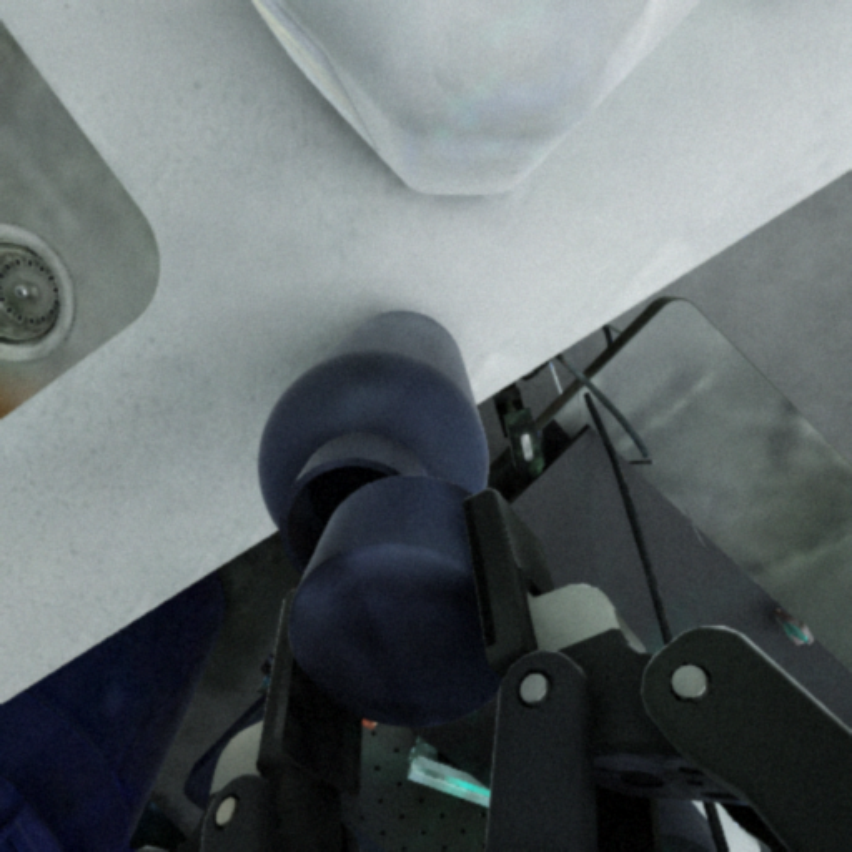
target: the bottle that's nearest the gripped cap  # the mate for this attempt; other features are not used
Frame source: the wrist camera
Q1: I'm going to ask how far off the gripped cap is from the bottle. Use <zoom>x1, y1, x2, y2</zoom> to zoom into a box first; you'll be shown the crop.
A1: <zoom>190, 270, 590, 670</zoom>
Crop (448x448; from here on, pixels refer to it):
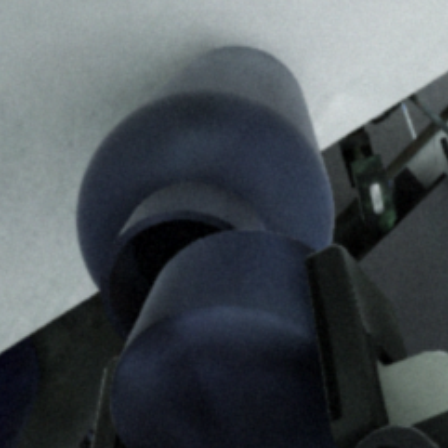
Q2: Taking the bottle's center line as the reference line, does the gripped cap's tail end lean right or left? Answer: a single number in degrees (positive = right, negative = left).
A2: -3.5
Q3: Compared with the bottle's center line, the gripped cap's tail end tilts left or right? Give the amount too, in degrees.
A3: left, 3.5°
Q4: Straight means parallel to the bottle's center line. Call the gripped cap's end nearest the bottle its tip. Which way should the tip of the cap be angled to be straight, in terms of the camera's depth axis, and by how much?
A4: Away from the camera, 8.0°
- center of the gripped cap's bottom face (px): (253, 321)
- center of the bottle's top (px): (184, 291)
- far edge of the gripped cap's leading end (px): (237, 402)
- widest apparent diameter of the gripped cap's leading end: 211 px
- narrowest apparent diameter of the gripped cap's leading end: 176 px
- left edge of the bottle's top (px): (99, 276)
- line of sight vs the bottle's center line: 26.2°
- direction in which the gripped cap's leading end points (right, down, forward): [0.10, -0.38, 0.92]
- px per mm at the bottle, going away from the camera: 4.3
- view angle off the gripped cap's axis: 35.5°
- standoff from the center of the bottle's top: 10 mm
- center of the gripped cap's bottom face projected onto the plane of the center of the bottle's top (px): (255, 300)
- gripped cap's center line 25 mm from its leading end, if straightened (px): (249, 393)
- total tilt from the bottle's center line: 8.7°
